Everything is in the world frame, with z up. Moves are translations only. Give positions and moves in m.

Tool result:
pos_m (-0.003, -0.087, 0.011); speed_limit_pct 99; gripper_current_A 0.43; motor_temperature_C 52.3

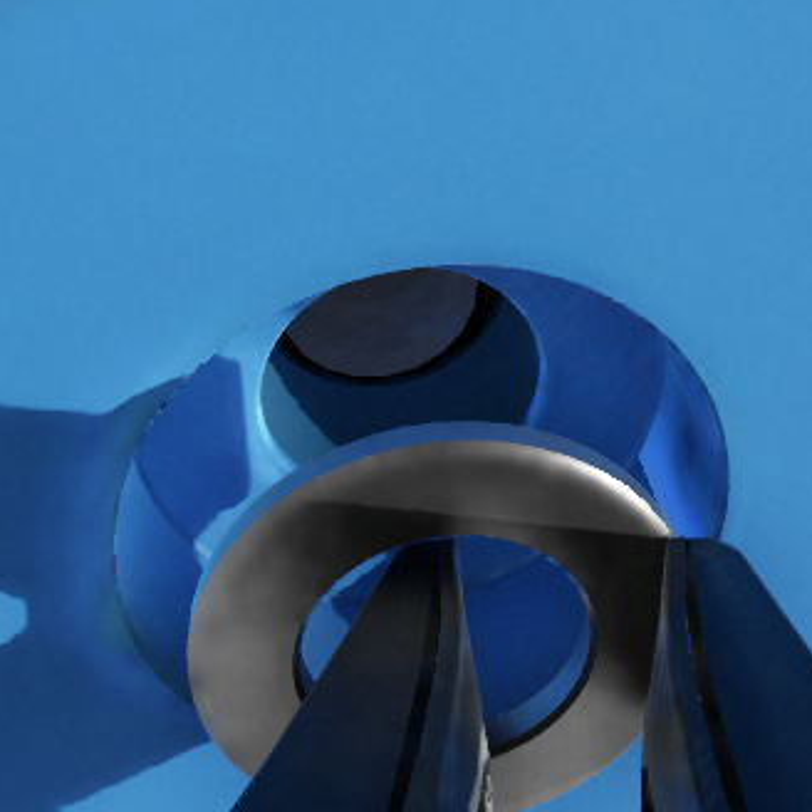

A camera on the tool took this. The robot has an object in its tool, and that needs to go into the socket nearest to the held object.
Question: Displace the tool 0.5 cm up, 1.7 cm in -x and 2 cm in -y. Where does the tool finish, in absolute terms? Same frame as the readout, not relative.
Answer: (-0.020, -0.107, 0.016)
